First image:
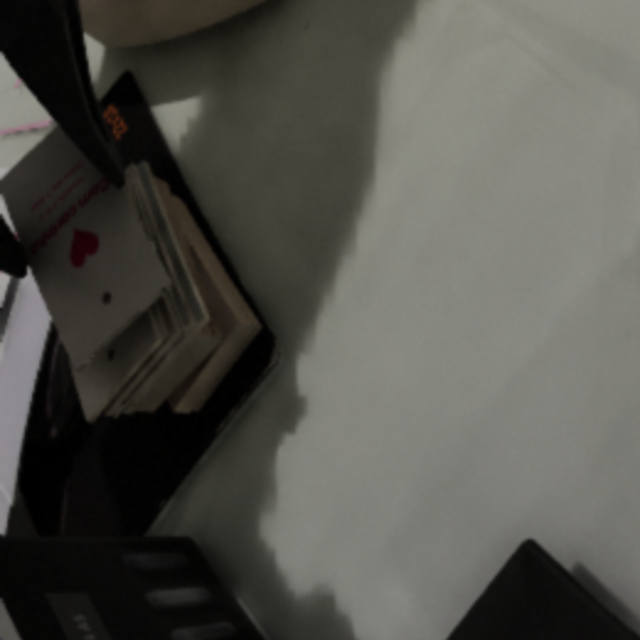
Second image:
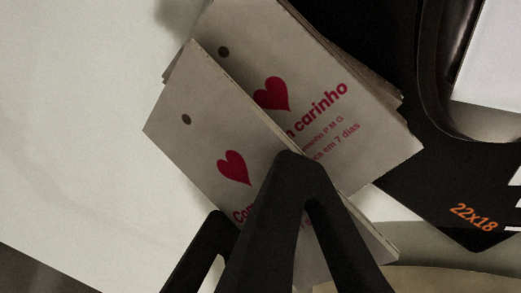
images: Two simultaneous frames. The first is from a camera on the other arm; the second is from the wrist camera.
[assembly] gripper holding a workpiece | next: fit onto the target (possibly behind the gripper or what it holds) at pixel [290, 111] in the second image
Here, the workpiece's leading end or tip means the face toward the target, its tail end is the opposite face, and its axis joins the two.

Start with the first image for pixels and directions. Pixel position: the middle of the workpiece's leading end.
(78, 231)

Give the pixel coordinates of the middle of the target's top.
(91, 289)

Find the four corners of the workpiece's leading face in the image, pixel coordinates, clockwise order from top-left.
(0, 185), (88, 104), (174, 284), (80, 372)

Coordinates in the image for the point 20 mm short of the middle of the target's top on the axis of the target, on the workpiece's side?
(54, 276)

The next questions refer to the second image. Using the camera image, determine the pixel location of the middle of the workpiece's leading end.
(255, 180)

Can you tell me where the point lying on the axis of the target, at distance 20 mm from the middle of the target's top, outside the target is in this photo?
(283, 138)

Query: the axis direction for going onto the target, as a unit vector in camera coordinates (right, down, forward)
[0.19, -0.53, 0.83]

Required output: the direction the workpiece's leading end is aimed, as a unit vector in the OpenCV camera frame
[0.49, -0.49, 0.72]

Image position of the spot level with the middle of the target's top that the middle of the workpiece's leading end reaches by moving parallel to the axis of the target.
(266, 148)

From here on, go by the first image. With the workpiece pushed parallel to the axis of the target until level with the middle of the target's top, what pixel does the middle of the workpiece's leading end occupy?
(116, 248)

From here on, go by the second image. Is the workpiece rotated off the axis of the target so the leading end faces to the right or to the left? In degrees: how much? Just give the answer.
right, 18°

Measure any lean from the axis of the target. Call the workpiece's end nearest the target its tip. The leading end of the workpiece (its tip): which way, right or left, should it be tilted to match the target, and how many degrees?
Left, 18°

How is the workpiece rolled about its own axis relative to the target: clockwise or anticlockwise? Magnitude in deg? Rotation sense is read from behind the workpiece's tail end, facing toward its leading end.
anticlockwise, 3°

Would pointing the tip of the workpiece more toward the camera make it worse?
Yes

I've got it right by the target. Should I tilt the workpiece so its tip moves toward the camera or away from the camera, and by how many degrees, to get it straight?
Tip away from the camera, 6°

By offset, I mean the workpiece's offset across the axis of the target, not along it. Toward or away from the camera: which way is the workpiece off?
Away from the camera
